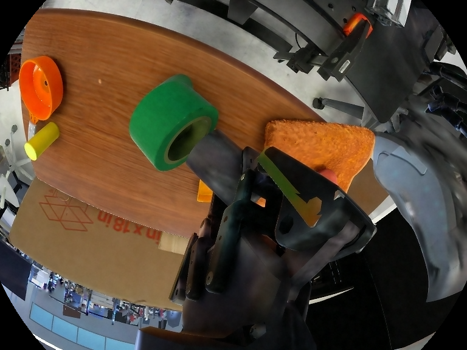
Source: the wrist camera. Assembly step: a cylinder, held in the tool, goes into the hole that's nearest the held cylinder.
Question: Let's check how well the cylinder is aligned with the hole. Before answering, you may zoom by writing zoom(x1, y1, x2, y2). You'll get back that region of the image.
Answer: zoom(120, 80, 280, 240)
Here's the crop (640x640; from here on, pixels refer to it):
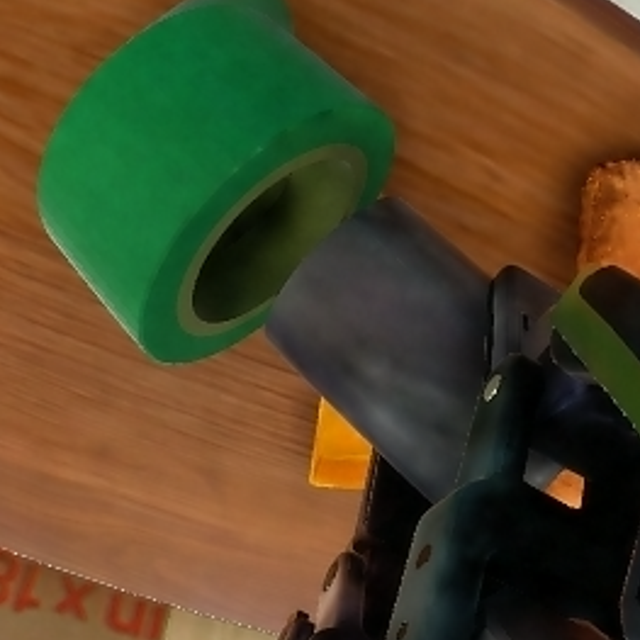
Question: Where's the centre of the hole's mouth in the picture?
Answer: [276, 244]
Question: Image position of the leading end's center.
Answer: [337, 272]
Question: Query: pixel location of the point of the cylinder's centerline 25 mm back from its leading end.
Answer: [420, 350]
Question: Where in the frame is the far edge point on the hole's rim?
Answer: [303, 268]
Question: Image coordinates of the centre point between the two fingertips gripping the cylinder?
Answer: [481, 376]
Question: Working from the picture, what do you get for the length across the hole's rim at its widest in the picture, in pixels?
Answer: 215
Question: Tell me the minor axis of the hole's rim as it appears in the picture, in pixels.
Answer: 84
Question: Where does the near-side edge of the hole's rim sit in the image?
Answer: [241, 211]
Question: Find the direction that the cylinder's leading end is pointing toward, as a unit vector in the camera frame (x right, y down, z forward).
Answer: [-0.73, -0.68, 0.08]
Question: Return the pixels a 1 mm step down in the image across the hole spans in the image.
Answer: 4.6
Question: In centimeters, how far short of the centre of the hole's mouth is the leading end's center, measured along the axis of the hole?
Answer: 1.4 cm
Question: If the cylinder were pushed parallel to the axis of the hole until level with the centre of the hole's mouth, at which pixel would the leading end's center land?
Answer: [295, 231]
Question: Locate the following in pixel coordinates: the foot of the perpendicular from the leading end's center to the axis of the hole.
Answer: [318, 286]
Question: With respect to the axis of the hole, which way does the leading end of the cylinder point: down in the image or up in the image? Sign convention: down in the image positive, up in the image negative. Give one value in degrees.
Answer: +1
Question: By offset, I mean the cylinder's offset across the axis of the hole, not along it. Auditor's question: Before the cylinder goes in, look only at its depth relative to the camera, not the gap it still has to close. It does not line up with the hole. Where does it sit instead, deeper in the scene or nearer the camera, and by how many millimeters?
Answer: Deeper in the scene, 3 mm
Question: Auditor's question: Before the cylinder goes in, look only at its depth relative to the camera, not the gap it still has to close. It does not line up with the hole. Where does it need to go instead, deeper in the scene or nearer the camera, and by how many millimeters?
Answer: Nearer the camera, 3 mm
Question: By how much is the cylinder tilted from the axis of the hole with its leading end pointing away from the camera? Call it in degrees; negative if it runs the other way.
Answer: 0
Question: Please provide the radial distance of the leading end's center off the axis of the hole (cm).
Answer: 0.6
